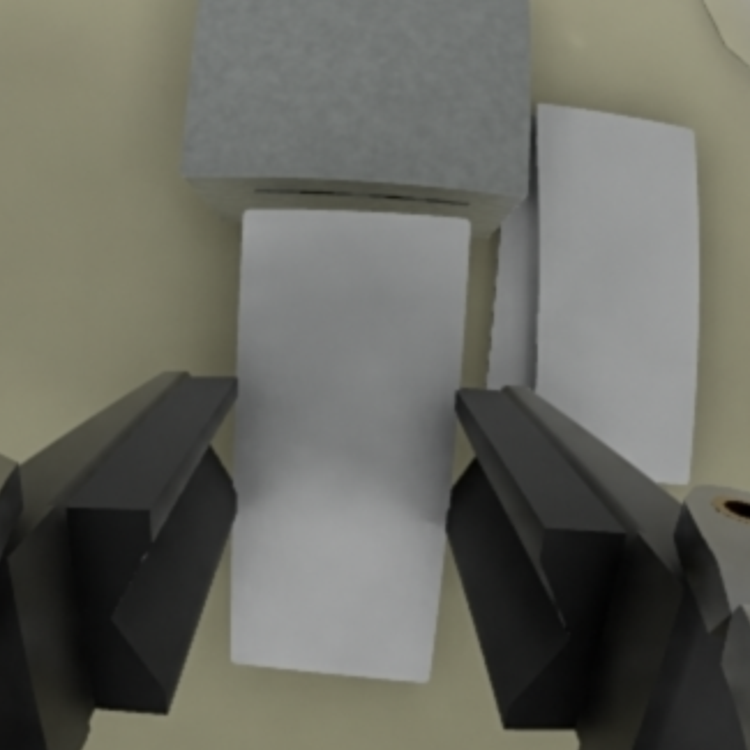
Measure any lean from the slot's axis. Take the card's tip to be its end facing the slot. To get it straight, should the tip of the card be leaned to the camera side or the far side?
Lean it 3° to the far side.
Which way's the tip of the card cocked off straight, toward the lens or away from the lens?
Toward
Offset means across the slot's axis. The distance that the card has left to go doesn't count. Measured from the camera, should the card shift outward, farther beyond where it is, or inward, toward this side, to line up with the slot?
Outward
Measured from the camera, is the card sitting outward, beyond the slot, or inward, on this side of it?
Inward
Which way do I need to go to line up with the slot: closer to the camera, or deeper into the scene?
Deeper into the scene.
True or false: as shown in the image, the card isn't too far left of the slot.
False
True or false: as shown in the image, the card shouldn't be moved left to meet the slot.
True
